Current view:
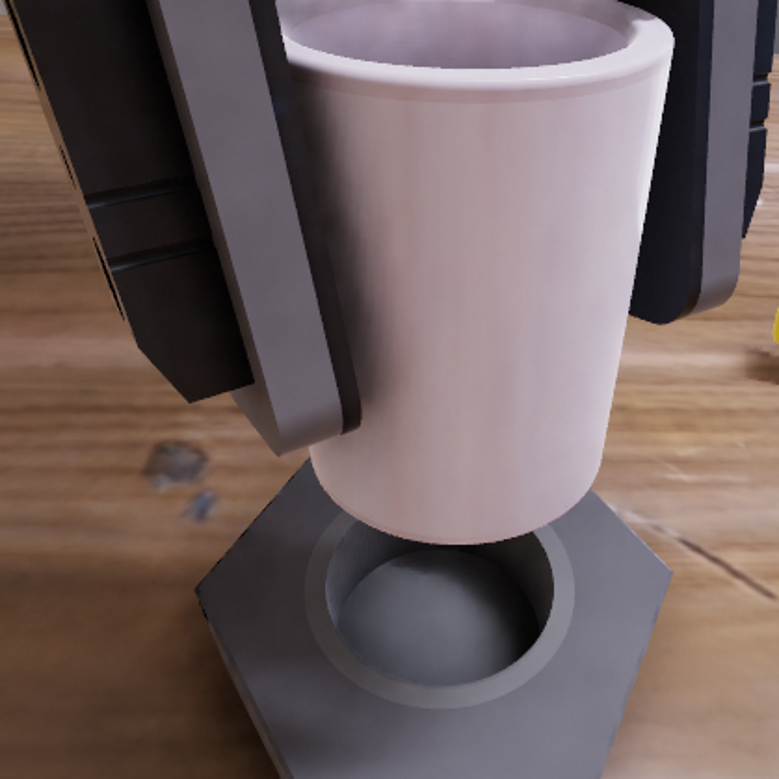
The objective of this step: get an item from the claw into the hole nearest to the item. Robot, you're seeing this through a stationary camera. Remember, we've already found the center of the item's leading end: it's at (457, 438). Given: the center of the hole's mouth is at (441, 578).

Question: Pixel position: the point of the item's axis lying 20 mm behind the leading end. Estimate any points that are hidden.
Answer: (458, 286)
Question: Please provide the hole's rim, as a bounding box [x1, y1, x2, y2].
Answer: [326, 490, 553, 686]
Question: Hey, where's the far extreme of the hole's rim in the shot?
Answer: (445, 490)
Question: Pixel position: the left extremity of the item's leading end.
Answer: (312, 435)
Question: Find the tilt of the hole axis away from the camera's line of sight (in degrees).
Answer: 33°
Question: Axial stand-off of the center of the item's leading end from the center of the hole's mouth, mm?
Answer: 34.8 mm
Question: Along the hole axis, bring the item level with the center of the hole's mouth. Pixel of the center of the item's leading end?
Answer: (448, 595)
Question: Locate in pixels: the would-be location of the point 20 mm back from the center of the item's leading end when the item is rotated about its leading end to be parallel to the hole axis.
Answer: (464, 299)
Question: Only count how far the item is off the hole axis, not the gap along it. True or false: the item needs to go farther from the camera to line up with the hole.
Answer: True
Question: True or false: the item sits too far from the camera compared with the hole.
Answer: False
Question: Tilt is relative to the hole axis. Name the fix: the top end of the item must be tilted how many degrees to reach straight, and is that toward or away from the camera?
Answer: 6 degrees toward the camera
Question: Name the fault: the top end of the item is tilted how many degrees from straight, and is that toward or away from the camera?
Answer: 6 degrees away from the camera
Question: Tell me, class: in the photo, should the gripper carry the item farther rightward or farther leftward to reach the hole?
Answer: It should carry it farther leftward.
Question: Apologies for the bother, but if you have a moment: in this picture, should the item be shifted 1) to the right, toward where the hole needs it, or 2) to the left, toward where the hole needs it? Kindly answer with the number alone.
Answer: 2
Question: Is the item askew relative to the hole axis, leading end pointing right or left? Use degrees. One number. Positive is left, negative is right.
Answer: -2
